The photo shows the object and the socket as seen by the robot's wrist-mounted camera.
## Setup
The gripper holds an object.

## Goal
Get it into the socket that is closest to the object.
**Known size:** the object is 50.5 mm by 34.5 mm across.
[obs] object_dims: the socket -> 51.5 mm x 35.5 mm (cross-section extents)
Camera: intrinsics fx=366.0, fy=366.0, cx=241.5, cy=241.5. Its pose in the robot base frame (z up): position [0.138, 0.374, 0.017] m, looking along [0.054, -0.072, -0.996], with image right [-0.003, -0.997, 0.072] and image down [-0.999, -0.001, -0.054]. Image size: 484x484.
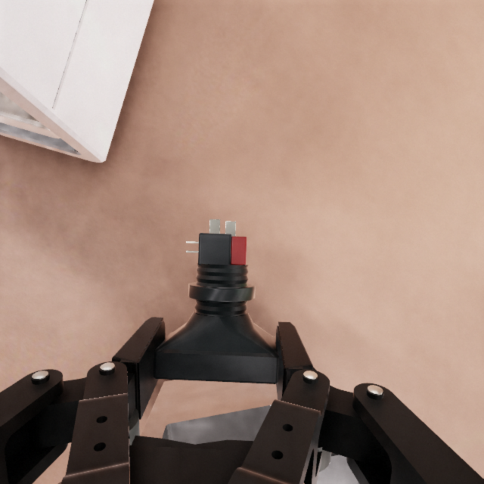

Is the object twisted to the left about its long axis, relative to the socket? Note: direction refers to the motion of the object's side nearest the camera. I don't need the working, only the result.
Yes
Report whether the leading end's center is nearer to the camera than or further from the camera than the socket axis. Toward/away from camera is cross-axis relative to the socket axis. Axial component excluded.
Further
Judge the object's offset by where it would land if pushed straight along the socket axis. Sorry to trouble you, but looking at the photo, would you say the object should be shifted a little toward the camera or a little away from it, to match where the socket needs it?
toward
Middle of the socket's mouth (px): x=224, y=432
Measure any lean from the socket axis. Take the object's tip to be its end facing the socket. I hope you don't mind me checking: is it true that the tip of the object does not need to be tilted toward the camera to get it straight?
No
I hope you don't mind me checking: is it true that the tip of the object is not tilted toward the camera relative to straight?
Yes
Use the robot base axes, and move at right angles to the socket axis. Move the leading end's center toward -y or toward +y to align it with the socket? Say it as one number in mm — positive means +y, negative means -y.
1
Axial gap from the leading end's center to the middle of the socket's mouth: 22 mm
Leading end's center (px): x=218, y=367
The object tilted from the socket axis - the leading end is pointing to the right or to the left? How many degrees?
Left, 10°
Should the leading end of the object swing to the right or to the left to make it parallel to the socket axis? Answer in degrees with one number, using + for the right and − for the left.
10
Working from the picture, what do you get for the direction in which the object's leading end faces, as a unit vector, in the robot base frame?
[-1.00, 0.03, -0.04]
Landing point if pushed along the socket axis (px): x=226, y=418
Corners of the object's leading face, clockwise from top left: x=170, y=353, x=274, y=358, x=279, y=385, x=150, y=379
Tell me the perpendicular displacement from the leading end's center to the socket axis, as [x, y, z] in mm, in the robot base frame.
[-0.2, 1.1, 12.4]
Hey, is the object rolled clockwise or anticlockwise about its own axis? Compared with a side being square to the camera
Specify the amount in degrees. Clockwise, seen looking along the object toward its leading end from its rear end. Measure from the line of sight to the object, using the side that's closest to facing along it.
Clockwise, 4°
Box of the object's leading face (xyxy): [150, 353, 279, 385]
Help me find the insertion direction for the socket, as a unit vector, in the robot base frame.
[-0.99, -0.15, 0.00]
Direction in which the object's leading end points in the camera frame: [-0.03, 1.00, -0.01]
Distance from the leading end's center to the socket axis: 12 mm
